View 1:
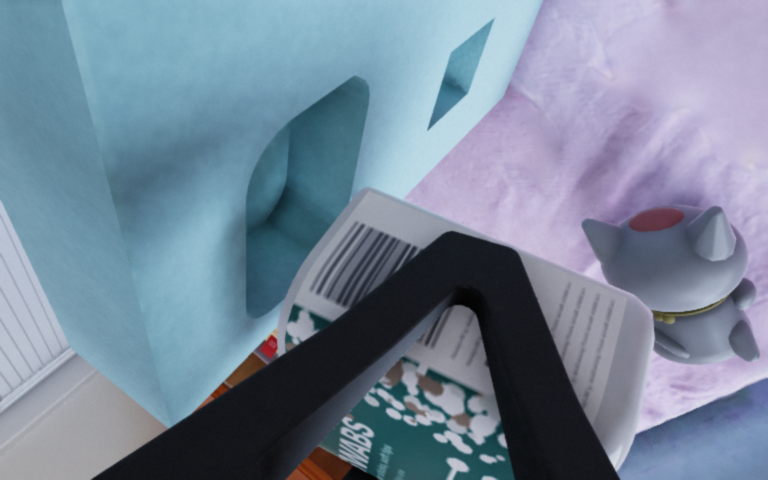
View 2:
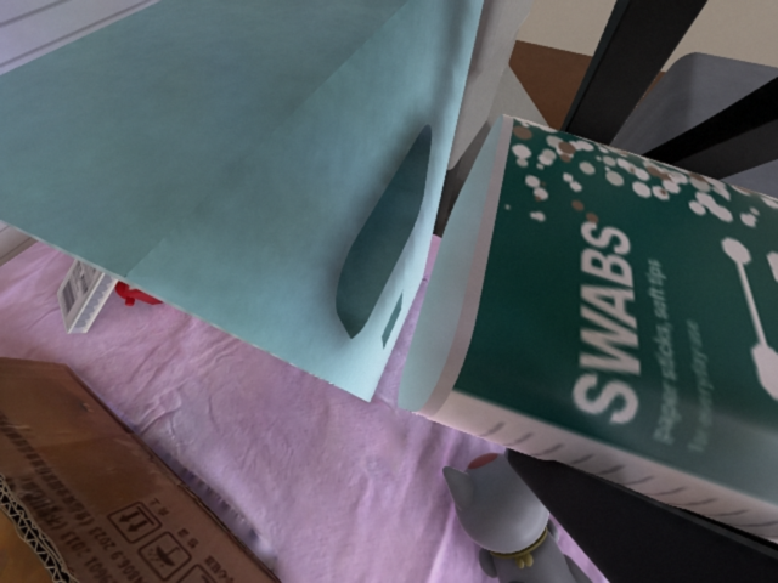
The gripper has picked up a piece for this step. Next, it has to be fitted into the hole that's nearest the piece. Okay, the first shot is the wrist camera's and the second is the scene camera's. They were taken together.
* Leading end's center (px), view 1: (328, 315)
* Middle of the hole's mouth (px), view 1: (306, 209)
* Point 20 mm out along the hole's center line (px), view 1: (375, 253)
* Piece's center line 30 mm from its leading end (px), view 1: (447, 371)
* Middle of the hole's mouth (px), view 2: (392, 235)
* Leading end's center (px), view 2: (445, 264)
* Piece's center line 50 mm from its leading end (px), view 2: (661, 337)
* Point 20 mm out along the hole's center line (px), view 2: (455, 256)
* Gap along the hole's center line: 18.2 mm
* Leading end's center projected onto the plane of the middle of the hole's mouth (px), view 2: (372, 239)
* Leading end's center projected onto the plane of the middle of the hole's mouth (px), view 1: (268, 273)

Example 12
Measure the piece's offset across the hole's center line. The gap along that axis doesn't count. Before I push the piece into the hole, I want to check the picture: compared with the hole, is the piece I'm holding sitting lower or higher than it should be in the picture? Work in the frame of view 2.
lower

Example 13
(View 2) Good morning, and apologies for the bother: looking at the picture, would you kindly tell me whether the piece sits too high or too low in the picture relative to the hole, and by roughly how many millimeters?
Too low, by 2.8 mm

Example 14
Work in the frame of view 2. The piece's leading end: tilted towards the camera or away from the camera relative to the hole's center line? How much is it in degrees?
Towards, 9°

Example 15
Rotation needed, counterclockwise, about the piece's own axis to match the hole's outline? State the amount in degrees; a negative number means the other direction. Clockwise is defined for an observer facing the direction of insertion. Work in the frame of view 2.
-1

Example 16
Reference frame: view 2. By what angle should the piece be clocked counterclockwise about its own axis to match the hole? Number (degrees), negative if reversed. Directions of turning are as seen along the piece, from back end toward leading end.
-1

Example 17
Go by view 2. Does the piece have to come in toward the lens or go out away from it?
out
